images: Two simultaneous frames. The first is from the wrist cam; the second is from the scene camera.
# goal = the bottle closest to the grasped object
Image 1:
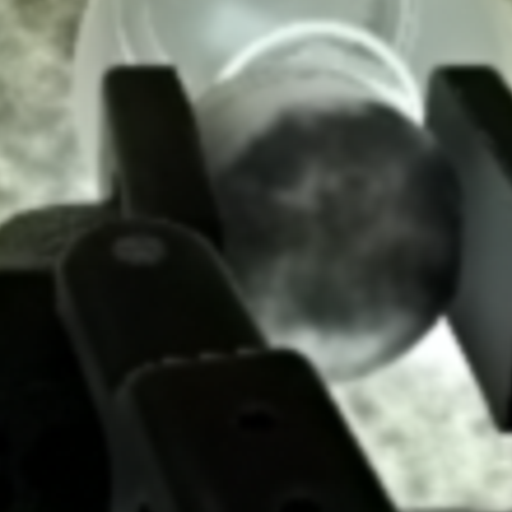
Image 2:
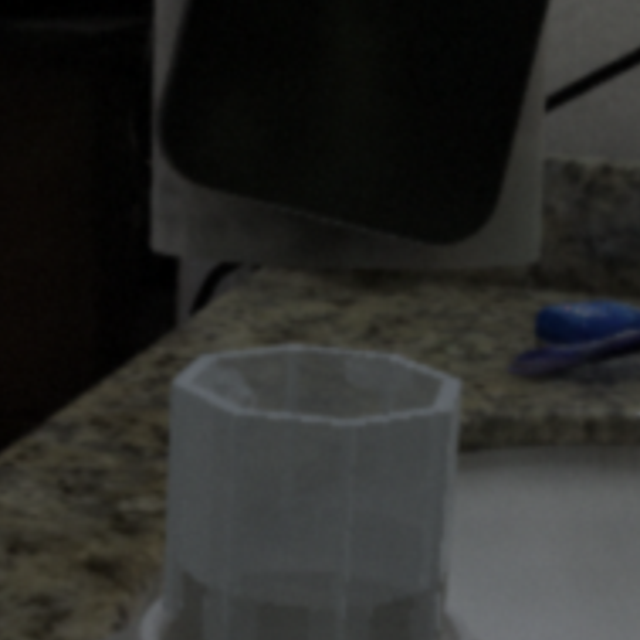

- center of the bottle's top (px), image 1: (330, 168)
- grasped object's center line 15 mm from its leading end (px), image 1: (314, 230)
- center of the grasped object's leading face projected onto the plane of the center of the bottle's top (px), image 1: (281, 171)
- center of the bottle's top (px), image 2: (319, 379)
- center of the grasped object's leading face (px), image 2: (345, 251)

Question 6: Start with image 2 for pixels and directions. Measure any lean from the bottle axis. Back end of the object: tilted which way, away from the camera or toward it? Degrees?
Away from the camera, 7°
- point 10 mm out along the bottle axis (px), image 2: (324, 254)
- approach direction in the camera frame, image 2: [-0.04, 0.98, 0.20]
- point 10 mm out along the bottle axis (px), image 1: (337, 187)

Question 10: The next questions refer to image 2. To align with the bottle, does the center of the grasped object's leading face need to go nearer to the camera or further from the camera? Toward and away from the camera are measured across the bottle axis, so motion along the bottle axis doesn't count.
further

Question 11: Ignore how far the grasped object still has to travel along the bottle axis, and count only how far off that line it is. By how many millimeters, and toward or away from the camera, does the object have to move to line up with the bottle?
5.2 mm away from the camera.
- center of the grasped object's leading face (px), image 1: (287, 194)
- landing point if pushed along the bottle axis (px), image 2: (338, 399)

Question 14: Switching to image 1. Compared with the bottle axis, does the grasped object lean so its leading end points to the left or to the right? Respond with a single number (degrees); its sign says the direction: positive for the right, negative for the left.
-7

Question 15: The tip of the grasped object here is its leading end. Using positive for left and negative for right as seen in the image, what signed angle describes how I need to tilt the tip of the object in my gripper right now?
-7°
